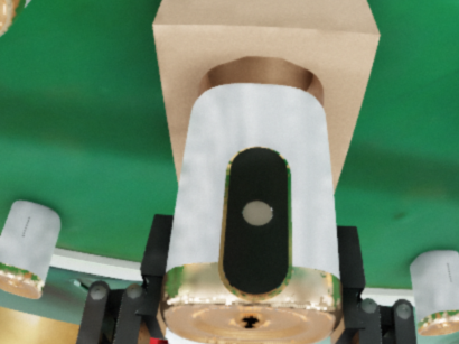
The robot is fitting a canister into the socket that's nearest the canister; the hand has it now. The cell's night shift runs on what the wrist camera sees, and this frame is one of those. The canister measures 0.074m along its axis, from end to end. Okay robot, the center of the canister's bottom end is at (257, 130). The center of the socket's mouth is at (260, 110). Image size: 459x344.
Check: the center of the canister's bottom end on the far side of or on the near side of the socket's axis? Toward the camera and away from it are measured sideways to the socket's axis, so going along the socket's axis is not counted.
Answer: Near side

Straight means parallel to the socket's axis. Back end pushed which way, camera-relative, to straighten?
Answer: Toward the camera.

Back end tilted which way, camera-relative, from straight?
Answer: Away from the camera.
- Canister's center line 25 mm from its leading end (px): (255, 185)
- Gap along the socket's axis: 18.0 mm
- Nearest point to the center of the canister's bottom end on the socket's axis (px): (259, 143)
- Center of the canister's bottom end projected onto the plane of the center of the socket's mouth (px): (258, 97)
